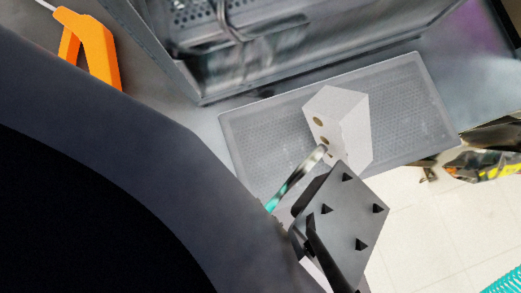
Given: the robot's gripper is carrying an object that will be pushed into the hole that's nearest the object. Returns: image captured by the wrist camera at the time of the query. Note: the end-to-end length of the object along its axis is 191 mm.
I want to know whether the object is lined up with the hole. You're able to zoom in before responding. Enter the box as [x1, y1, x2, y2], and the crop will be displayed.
[270, 90, 370, 190]
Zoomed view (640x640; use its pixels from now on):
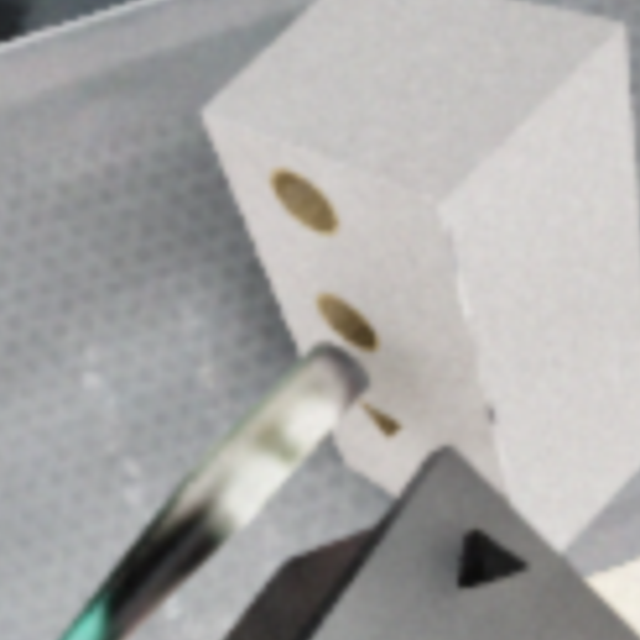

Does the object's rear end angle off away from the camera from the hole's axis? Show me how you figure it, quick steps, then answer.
If it were straight, the object would be seen about 70° from end-on
It's seen about 62° from end-on
Its rear end leans 70 - 62 = 8° towards the camera, so its leading end points away from the camera
Answer: no

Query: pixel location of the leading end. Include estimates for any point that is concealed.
(341, 366)

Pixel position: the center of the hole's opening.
(346, 322)

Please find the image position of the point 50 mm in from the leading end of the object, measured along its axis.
(130, 581)

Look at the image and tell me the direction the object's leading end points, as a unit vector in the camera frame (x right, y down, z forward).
[0.72, -0.64, 0.24]

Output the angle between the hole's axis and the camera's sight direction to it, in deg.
68°

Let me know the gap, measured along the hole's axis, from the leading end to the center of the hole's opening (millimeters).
7.5 mm

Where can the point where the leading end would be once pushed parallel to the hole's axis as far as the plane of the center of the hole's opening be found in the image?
(373, 335)

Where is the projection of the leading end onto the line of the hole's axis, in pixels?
(315, 353)

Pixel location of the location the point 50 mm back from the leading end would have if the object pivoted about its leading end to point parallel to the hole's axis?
(123, 585)

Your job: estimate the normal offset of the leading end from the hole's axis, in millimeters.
5.5 mm
